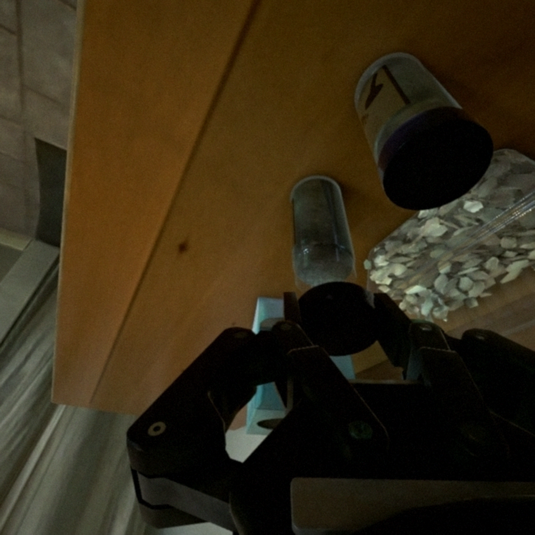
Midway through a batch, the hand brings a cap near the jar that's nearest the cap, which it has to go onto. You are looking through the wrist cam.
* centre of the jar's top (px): (324, 270)
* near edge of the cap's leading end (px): (331, 281)
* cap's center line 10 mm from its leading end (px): (337, 326)
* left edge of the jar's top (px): (296, 274)
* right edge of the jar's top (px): (352, 267)
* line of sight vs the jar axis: 51°
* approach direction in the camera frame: [0.02, -0.77, 0.64]
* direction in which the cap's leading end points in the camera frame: [0.07, -0.61, 0.79]
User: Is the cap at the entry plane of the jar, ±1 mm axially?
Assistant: no
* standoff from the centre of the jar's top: 41.0 mm
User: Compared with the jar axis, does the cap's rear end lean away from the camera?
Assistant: no
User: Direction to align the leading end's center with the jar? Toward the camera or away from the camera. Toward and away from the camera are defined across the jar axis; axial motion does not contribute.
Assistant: away
